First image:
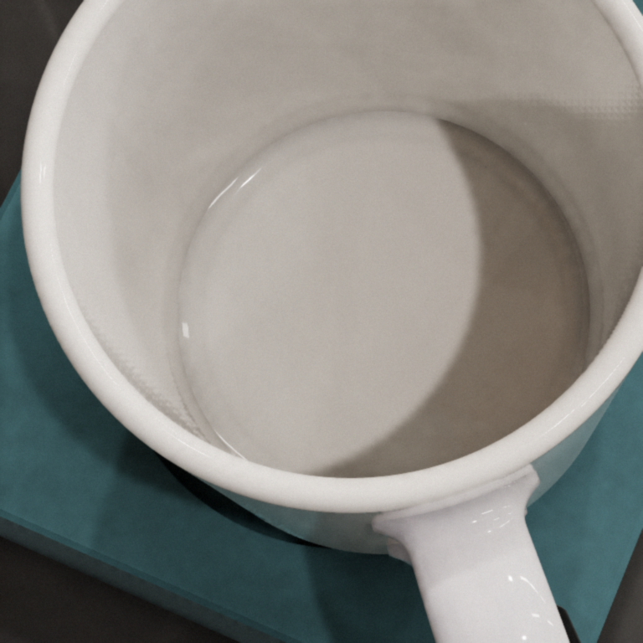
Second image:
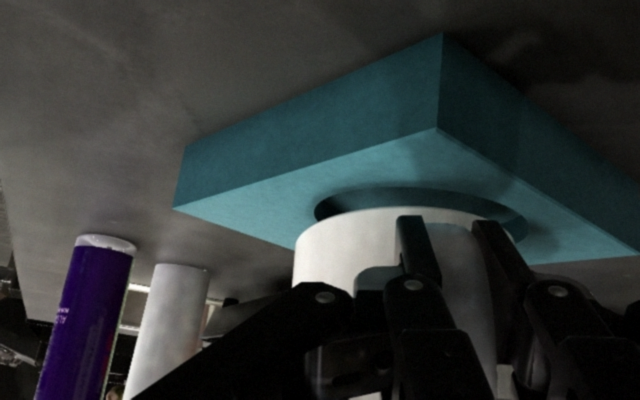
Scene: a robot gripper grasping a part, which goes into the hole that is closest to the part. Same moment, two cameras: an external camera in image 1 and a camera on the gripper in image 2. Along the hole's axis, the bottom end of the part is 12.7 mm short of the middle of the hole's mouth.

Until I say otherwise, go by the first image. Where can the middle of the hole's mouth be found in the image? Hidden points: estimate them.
[343, 323]
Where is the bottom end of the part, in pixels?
[385, 321]
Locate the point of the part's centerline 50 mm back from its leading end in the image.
[371, 264]
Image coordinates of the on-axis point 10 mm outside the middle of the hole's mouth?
[342, 306]
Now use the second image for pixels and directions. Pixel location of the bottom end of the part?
[402, 250]
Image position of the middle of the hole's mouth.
[418, 225]
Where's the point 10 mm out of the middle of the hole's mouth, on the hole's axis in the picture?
[416, 249]
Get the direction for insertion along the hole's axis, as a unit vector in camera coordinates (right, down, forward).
[0.13, -0.94, 0.33]
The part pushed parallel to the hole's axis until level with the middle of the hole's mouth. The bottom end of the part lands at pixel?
[405, 219]
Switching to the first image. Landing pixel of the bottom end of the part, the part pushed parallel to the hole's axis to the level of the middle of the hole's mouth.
[385, 341]
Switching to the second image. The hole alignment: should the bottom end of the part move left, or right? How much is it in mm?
right, 5.4 mm
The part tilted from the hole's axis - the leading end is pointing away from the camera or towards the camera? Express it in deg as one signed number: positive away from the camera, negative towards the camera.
+6
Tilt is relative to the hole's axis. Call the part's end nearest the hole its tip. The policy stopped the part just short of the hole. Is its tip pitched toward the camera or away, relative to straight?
Its tip is pitched away from the camera.
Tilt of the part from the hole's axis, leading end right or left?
left
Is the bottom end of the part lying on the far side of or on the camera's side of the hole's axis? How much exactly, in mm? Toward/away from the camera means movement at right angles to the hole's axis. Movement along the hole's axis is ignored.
camera's side, 6.7 mm
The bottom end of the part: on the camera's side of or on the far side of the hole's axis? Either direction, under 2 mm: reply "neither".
camera's side
